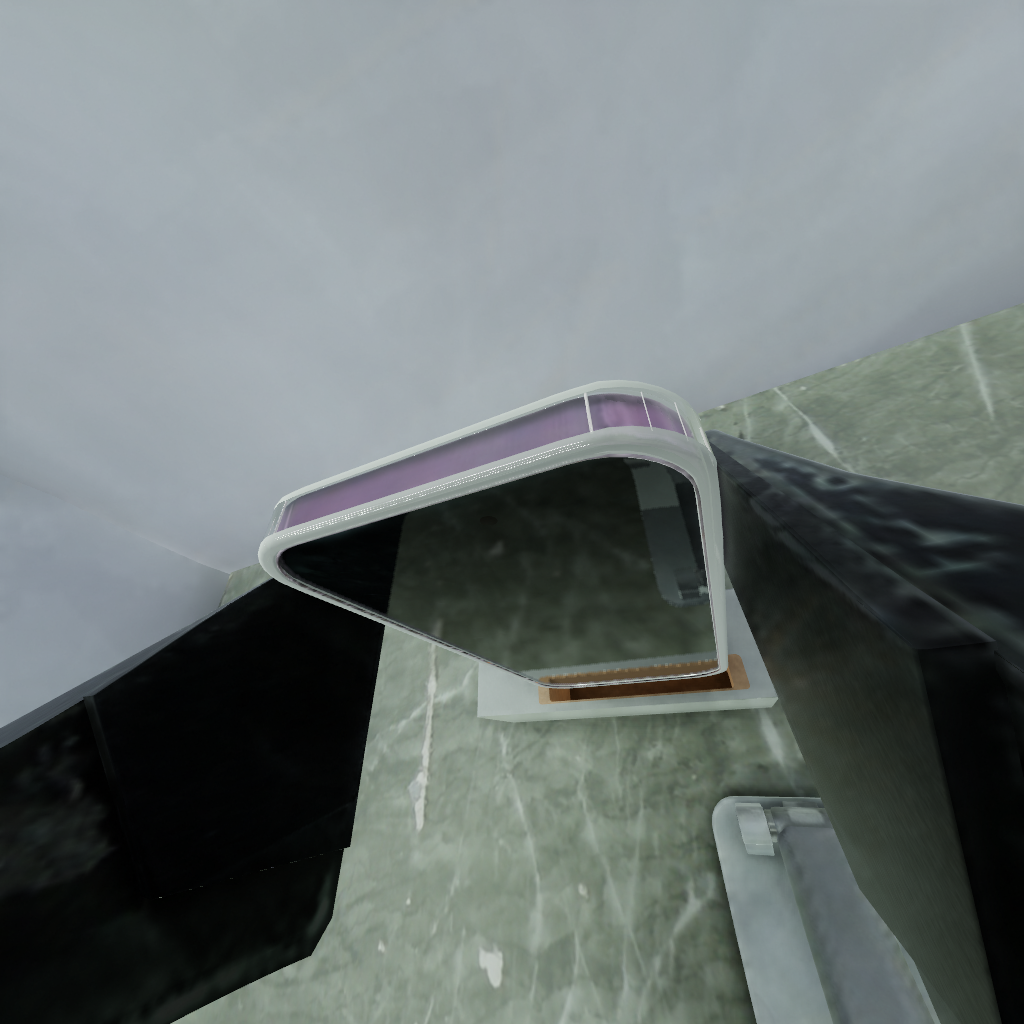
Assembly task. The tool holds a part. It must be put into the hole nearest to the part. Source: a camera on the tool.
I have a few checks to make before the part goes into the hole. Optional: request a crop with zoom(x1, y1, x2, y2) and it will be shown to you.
zoom(320, 290, 860, 830)
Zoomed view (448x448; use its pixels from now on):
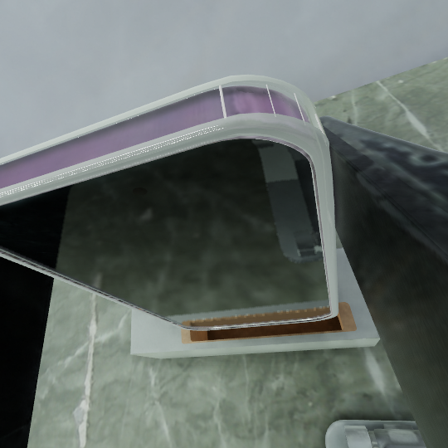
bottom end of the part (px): (256, 315)
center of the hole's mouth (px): (258, 324)
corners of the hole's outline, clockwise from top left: (189, 319), (336, 304), (344, 329), (190, 341)
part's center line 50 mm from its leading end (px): (231, 293)
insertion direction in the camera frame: [0.44, 0.47, 0.76]
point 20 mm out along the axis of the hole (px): (250, 318)
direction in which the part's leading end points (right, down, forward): [0.43, 0.49, 0.76]
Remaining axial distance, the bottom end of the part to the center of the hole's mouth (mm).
Unclear from nearly end-on: about 0 to 15 mm. A side view would settle it.
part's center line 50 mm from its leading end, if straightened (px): (230, 295)
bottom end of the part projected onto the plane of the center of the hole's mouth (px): (257, 316)
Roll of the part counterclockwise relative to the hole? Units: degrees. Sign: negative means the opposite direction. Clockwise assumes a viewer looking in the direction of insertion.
0
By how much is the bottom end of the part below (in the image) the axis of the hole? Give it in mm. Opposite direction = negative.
-3.8
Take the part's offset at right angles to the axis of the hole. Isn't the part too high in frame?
Yes
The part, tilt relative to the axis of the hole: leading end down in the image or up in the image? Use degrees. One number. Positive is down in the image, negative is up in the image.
1
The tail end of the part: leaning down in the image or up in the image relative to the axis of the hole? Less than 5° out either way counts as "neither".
neither
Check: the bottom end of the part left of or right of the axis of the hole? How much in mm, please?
left, 0.3 mm
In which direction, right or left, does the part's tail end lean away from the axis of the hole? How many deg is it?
right, 1°
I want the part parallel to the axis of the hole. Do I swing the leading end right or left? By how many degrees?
right, 1°
